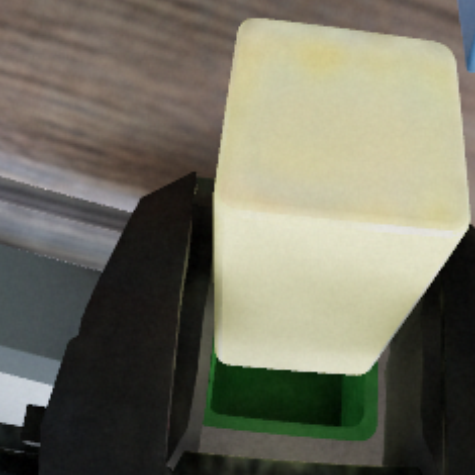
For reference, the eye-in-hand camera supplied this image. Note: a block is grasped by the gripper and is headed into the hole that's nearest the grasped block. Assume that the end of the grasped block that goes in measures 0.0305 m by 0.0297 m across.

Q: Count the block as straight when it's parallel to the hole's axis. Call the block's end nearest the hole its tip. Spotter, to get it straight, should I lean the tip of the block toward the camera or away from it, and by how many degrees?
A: Toward the camera, 4°

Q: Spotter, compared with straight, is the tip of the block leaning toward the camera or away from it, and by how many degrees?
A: Away from the camera, 4°

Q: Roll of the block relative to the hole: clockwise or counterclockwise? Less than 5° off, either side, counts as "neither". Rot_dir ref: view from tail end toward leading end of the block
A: neither

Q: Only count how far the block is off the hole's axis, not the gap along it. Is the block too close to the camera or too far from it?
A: Too far

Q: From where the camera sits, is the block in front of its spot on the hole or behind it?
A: behind

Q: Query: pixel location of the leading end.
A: (297,297)

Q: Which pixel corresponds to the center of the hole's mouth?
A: (290,347)

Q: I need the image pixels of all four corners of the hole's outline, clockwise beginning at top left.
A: (223,270), (366,287), (364,428), (205,413)

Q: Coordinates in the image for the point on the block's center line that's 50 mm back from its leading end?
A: (337,160)

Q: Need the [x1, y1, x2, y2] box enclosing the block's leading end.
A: [213, 221, 372, 377]

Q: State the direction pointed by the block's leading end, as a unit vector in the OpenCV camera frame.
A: [-0.17, 0.52, 0.83]

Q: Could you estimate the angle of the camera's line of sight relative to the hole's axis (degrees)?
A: 22°

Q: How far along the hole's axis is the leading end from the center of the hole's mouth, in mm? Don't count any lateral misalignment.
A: 22 mm

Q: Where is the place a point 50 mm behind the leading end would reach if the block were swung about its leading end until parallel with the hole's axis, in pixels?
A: (342,137)

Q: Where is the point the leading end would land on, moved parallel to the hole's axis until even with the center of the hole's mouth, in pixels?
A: (285,339)
